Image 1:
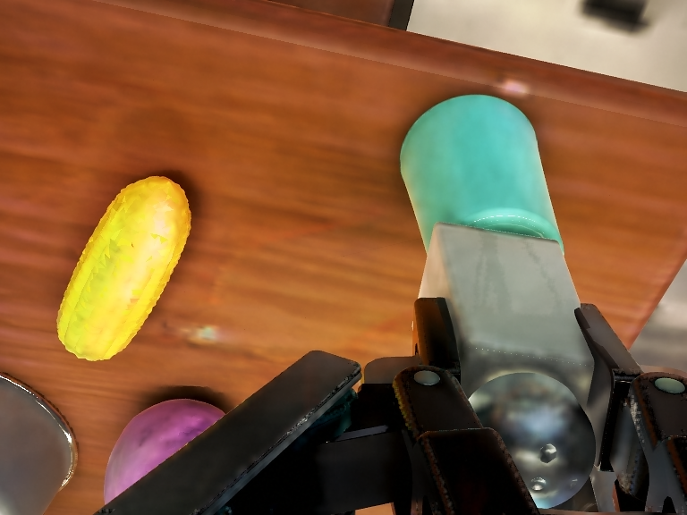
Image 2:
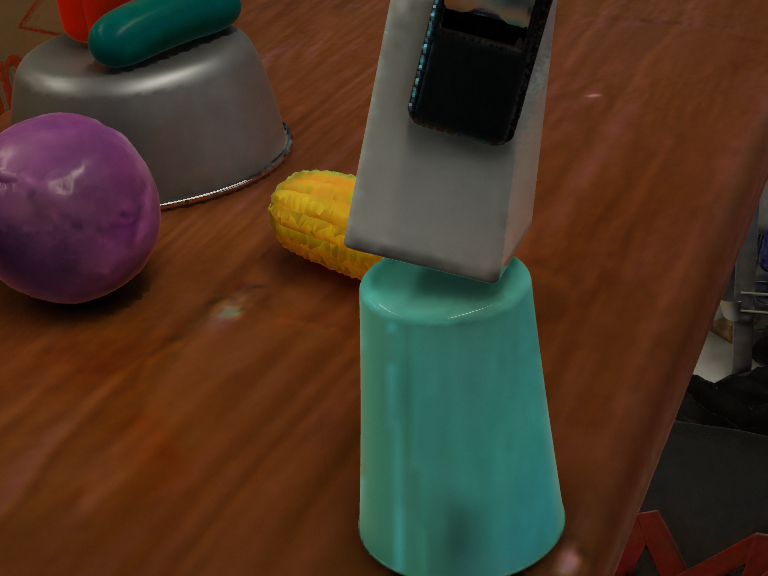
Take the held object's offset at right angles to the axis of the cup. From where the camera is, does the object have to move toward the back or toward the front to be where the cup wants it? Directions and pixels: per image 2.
front
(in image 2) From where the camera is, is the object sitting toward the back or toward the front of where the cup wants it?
back
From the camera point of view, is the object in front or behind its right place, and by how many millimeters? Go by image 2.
Behind, 5.6 mm
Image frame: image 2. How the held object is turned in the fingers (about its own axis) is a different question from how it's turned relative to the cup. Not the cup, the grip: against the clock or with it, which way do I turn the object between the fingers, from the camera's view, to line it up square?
against
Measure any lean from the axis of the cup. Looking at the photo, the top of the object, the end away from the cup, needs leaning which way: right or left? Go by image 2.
left
